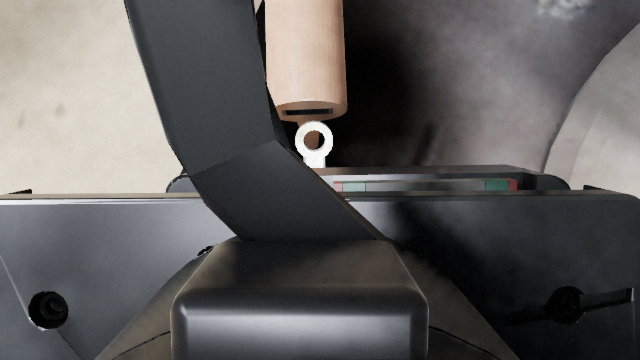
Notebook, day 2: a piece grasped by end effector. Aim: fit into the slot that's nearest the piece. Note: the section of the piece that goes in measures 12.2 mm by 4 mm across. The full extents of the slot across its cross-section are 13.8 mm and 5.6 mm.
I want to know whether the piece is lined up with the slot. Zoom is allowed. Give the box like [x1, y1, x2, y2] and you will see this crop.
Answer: [260, 90, 360, 190]
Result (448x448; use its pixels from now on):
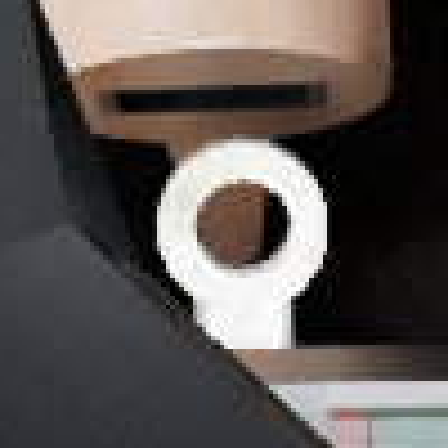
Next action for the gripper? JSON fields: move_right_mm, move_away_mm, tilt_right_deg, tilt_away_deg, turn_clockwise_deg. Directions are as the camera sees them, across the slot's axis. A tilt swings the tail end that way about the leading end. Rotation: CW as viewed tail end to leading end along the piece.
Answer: {"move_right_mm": -1.9, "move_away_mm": -5.2, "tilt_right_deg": 1, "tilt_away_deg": -21, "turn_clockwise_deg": -2}
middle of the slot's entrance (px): (213, 99)
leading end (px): (240, 139)
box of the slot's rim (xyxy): [112, 84, 311, 113]
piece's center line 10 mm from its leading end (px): (243, 275)
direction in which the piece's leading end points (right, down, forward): [-0.02, -0.97, -0.24]
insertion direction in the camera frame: [-0.04, -0.99, 0.13]
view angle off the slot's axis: 75°
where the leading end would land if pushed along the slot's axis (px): (240, 117)
